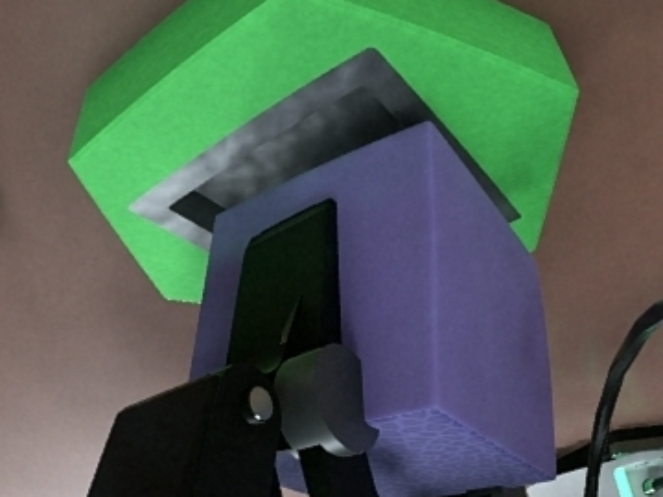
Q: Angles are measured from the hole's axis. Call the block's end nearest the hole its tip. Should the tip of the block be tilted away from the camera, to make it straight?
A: No
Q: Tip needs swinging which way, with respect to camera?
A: Toward the camera.
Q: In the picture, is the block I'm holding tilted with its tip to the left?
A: No
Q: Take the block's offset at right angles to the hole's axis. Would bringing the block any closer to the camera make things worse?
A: Yes
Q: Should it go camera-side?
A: No.
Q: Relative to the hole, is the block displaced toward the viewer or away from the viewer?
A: Toward the viewer
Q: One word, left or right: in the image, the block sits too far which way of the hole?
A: right
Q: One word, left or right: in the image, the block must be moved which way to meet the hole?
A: left
